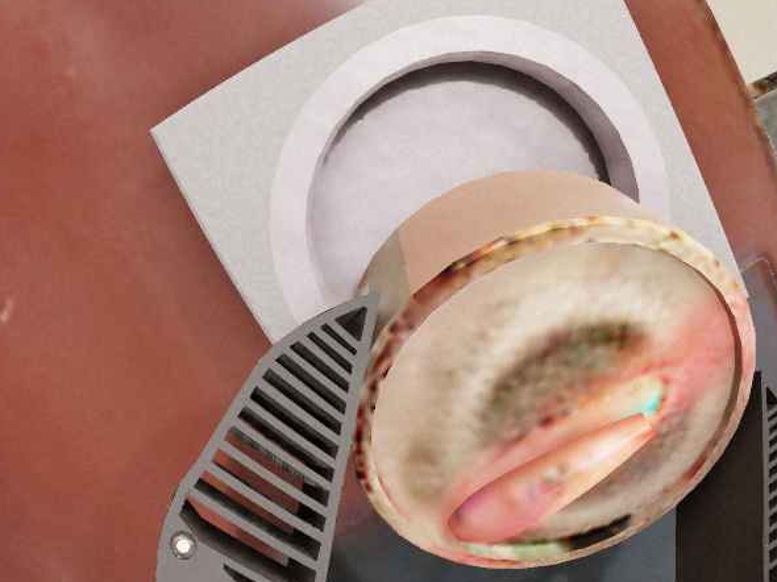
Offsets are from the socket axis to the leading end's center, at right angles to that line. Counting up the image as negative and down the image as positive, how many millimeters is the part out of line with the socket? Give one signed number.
+24.2 mm
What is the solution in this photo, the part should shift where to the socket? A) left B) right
A
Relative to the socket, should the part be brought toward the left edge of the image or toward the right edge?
It should be brought toward the left edge.
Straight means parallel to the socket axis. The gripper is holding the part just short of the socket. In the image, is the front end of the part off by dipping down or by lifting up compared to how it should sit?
up
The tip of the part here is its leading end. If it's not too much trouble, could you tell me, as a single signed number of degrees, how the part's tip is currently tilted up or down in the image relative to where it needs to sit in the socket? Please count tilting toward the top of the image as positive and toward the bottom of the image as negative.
+12.4°
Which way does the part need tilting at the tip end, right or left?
Right
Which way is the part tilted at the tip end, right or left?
Left
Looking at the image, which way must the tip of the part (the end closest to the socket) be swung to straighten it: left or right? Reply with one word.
right
